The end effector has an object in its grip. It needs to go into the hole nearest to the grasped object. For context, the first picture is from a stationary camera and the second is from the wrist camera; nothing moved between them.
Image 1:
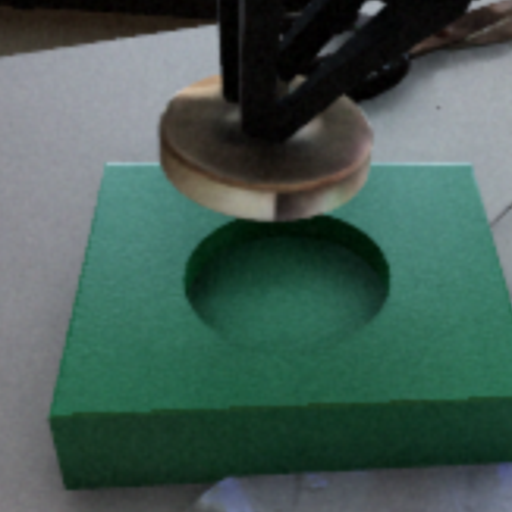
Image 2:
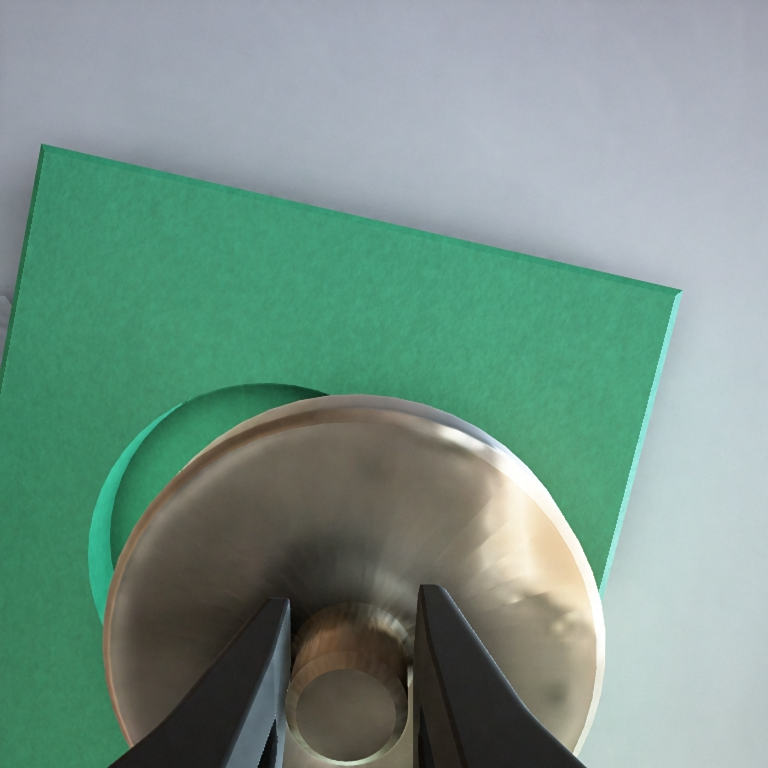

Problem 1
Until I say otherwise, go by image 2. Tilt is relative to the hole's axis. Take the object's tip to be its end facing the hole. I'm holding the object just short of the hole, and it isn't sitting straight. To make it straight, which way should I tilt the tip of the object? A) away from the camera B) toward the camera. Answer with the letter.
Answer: A
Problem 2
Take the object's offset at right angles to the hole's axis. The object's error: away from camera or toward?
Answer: Toward the camera.
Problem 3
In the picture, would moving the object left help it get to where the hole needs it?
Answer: Yes
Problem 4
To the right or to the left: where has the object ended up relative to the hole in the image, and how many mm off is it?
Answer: To the right, 17.3 mm
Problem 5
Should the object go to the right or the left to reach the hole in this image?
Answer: The left
